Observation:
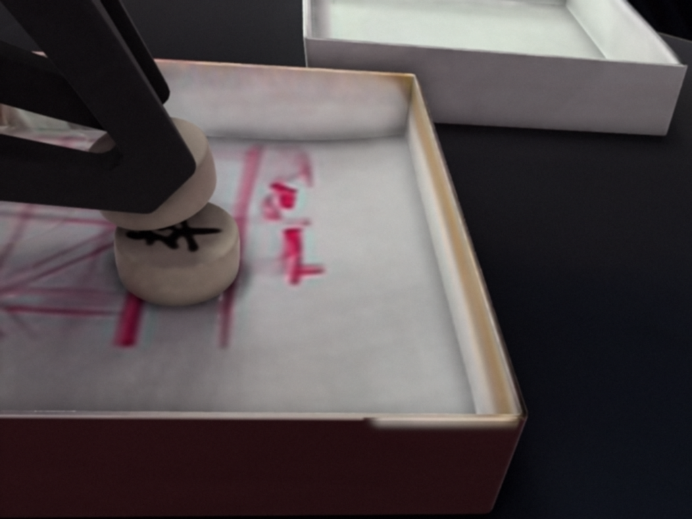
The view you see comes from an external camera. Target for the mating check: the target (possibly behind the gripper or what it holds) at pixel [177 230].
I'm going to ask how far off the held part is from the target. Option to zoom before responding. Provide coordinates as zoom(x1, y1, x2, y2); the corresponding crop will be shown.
zoom(30, 120, 310, 400)
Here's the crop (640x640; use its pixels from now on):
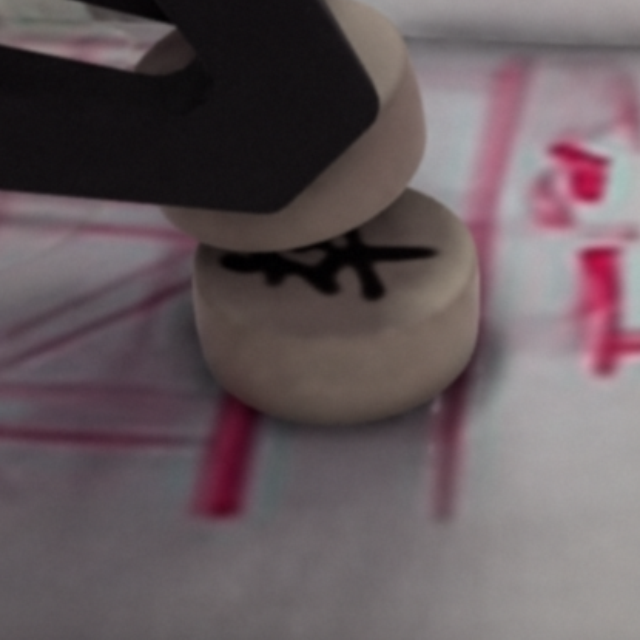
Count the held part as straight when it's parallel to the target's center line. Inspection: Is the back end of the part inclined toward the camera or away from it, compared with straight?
The back end is inclined 5° toward the camera.
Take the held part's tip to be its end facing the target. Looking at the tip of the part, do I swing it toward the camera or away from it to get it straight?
Toward
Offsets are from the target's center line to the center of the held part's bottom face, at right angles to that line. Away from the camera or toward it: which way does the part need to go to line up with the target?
toward
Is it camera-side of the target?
No.
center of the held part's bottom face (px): [292, 159]
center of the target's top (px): [336, 251]
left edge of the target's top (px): [190, 259]
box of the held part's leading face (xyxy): [153, 74, 428, 256]
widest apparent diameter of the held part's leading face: 282 px
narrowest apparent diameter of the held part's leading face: 172 px
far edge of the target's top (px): [330, 172]
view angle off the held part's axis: 52°
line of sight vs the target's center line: 53°
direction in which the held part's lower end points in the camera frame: [0.07, 0.69, 0.72]
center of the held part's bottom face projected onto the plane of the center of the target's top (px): [295, 201]
